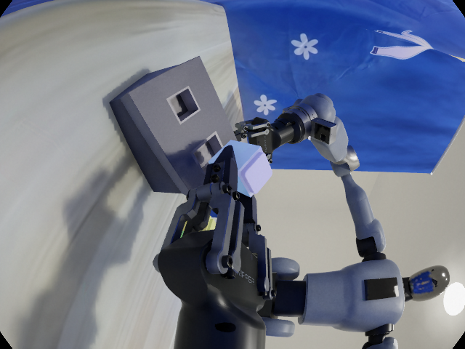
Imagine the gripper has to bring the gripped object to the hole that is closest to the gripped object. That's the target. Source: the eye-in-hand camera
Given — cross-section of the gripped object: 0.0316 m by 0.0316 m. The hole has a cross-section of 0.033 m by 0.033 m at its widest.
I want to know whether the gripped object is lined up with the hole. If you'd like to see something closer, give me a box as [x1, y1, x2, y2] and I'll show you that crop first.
[180, 120, 280, 220]
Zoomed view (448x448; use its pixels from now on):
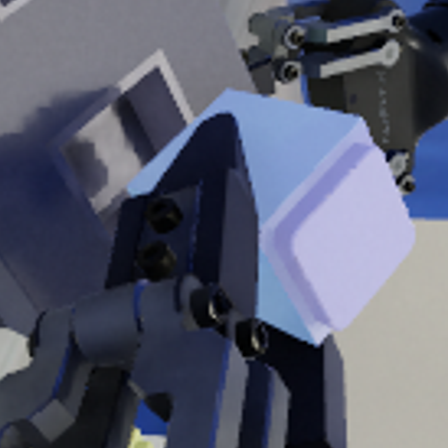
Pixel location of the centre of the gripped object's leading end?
(210, 189)
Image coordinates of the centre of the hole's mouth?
(140, 161)
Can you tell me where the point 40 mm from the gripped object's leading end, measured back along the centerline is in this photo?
(347, 237)
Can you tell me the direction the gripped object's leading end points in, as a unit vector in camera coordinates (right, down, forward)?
[-0.65, -0.26, 0.72]
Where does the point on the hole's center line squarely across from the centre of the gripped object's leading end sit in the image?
(206, 173)
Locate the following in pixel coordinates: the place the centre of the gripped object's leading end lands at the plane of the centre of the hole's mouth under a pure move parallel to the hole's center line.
(144, 177)
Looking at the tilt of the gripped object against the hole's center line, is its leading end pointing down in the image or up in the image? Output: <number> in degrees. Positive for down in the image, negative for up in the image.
-6
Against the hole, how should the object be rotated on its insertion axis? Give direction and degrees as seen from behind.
Clockwise 5°
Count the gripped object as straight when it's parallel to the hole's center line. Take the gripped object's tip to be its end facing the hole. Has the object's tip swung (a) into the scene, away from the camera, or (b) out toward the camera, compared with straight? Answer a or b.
a
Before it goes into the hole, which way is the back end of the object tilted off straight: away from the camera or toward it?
The back end is tilted 3° toward the camera.
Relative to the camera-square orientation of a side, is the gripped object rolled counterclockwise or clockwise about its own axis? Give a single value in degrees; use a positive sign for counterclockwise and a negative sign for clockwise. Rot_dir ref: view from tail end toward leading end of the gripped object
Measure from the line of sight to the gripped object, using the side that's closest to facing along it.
-32
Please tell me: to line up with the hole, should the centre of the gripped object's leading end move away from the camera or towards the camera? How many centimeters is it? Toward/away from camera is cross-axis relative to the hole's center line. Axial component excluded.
towards, 0.19 cm
